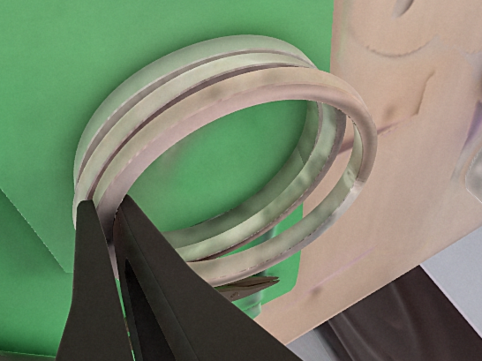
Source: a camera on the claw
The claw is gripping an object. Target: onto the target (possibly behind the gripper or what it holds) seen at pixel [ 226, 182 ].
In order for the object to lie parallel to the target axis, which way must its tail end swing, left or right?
Right
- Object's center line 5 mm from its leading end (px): (249, 199)
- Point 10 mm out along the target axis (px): (242, 208)

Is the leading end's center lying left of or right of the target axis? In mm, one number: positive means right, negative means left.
+3
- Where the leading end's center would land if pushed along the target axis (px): (236, 177)
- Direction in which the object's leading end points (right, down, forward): [-0.37, -0.60, 0.70]
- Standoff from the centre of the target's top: 4 mm
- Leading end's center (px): (242, 185)
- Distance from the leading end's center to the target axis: 3 mm
